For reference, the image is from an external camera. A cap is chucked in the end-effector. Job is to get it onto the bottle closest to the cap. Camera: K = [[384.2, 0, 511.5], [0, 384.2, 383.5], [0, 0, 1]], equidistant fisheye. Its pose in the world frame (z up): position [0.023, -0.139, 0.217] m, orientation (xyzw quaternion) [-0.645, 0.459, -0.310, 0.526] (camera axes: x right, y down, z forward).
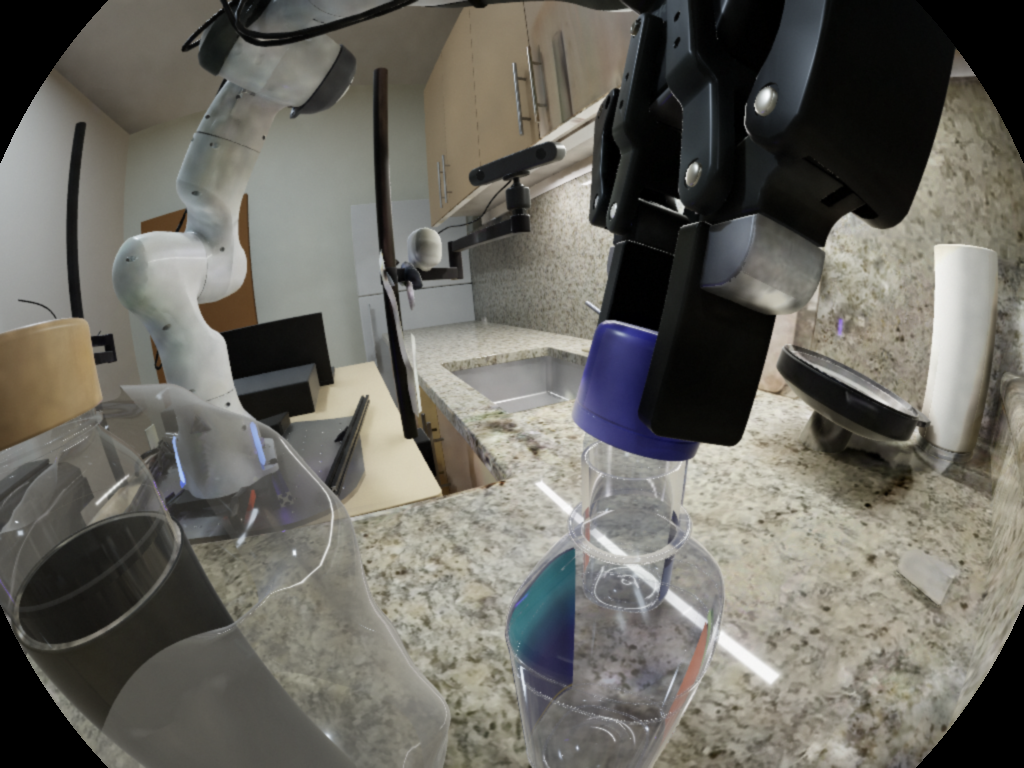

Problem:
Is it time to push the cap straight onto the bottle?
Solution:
Not yet. Swing the cap's back end 16° left and 6° closer to the camera, pivoting on its leading end. Then guide it straight on.
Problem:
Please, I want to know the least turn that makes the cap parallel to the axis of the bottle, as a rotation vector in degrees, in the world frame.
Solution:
[-16, -7, 0]
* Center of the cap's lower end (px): (634,432)
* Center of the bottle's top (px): (633,455)
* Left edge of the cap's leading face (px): (571,413)
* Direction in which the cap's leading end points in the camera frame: [-0.22, 0.95, 0.24]
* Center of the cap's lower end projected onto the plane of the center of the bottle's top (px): (633,455)
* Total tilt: 17°
